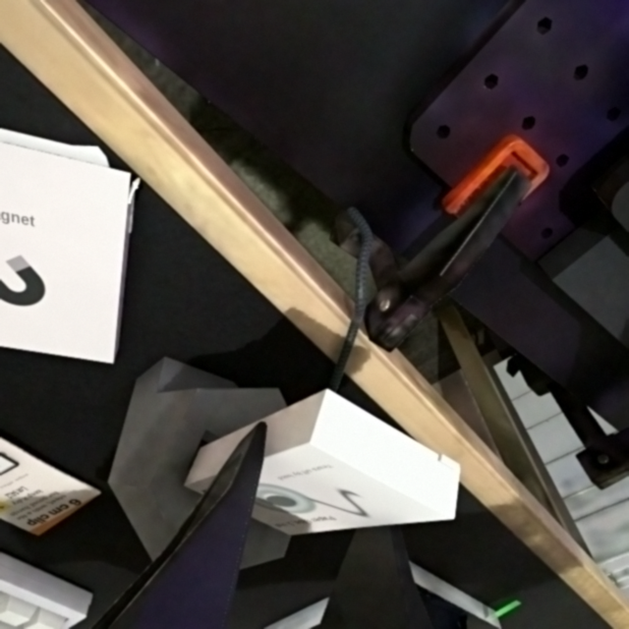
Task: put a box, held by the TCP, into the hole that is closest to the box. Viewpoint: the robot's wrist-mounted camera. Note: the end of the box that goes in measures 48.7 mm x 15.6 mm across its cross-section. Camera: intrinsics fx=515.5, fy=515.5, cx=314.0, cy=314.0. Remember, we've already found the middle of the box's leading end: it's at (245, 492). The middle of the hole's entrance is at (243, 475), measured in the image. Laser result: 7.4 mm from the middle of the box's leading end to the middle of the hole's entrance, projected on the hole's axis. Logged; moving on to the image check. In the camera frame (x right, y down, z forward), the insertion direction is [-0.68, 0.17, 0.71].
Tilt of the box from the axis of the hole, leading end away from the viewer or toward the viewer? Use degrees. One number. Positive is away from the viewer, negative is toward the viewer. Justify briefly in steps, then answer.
Leading end at (245, 492)
50 mm back along its center line: (315, 473)
If it were straight, that would be at (336, 505)
The difference has a component of 19.9 px toward the viewer
At about 2.23 px/mm, that's 19.9 / 2.23 = 8.9 mm
Its tail end leans asin(8.9 / 50) = 10° that way, so its leading end points away from the viewer
=> +10

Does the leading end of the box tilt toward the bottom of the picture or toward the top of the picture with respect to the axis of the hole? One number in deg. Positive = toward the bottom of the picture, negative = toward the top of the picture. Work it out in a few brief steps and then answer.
Leading end at (245, 492)
50 mm back along its center line: (315, 473)
If it were straight, that would be at (336, 505)
The difference has a component of 28.4 px toward the top of the picture
At about 3.28 px/mm, that's 28.4 / 3.28 = 8.7 mm
Its tail end leans asin(8.7 / 50) = 10° that way, so its leading end points toward the bottom of the picture
=> +10

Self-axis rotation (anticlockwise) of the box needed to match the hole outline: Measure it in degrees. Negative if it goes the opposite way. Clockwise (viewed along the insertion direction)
+1

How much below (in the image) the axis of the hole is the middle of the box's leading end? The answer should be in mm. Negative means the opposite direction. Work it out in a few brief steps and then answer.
Leading end at (245, 492), hole at (243, 475)
Gap along the axis ≈ 7.4 mm
Pushed straight in, it lands at (234, 491)
Its miss has a component of 16.5 px toward the bottom of the picture
Scale that way ≈ 2.6 px/mm
Offset = 16.5 / 2.6 = 6.3 mm
=> +6.3

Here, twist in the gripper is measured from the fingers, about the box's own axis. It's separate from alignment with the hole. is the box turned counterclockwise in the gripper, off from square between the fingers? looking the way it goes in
yes

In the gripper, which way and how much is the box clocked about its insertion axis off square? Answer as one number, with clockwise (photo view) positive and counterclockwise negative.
-2°

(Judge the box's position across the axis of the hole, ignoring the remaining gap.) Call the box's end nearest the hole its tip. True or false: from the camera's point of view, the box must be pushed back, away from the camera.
True

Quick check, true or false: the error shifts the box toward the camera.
True

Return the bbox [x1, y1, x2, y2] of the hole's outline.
[187, 428, 291, 518]

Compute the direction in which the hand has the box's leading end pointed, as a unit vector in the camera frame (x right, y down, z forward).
[-0.55, 0.38, 0.75]

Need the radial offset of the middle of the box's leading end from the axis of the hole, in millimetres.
6.9
